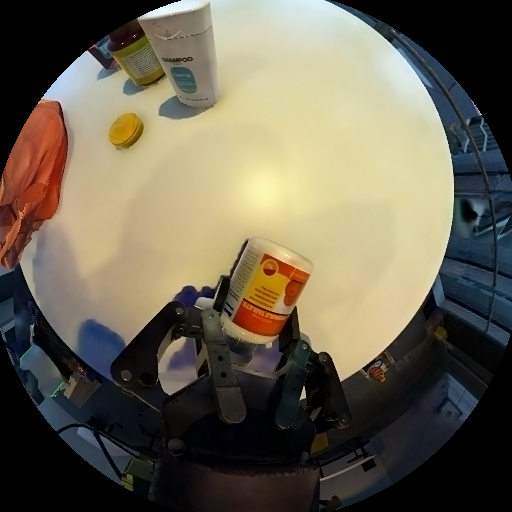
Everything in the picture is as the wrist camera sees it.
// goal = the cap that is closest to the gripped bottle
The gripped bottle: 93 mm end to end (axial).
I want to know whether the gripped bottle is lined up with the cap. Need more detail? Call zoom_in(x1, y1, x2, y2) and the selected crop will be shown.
zoom_in(140, 210, 330, 400)
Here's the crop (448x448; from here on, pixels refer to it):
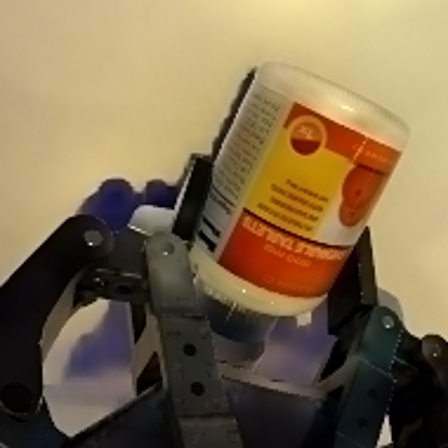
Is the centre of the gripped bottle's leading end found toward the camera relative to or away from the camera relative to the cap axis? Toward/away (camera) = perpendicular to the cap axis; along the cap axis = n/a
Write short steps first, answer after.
Leading end at [228, 312], cap at [220, 331]
Gap along the axis ≈ 18.1 mm
Pushed straight in, it lands at [215, 345]
Its miss has a component of 14.5 px toward the camera
Scale that way ≈ 1.5 px/mm
Offset = 14.5 / 1.5 = 9.7 mm
Final answer: toward
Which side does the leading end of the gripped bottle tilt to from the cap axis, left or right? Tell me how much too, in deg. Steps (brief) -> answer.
Leading end at [228, 312]
50 mm back along its center line: [286, 201]
If it were straight, that would be at [272, 200]
The difference has a component of 13.2 px right
At about 2.92 px/mm, that's 13.2 / 2.92 = 4.5 mm
Its tail end leans asin(4.5 / 50) = 5° that way, so its leading end points left
Final answer: left, 5°
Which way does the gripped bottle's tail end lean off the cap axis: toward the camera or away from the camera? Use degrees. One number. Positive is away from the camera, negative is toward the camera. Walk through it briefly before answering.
If it were straight, the gripped bottle would be seen about 54° from end-on
It's seen about 60° from end-on
Its tail end leans 60 - 54 = 6° away from the camera, so its leading end points toward the camera
Final answer: +6
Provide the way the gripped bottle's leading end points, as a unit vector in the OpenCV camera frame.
[-0.43, 0.90, 0.06]
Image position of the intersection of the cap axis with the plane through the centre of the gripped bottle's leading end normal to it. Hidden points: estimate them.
[233, 299]
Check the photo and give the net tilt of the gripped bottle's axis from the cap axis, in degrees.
8°
